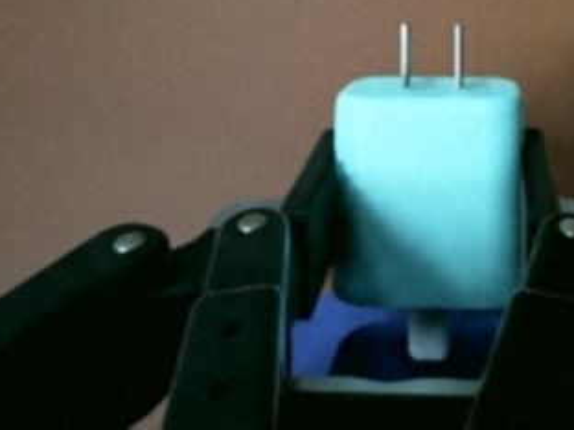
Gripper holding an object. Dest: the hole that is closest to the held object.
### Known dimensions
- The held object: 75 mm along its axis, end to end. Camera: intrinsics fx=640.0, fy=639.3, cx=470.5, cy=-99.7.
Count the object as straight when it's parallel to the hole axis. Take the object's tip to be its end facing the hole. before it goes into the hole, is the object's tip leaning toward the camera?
yes
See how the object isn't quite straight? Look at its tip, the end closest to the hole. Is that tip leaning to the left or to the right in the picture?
Left
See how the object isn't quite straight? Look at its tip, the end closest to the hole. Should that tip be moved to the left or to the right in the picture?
Right
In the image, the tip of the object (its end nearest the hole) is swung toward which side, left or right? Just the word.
left
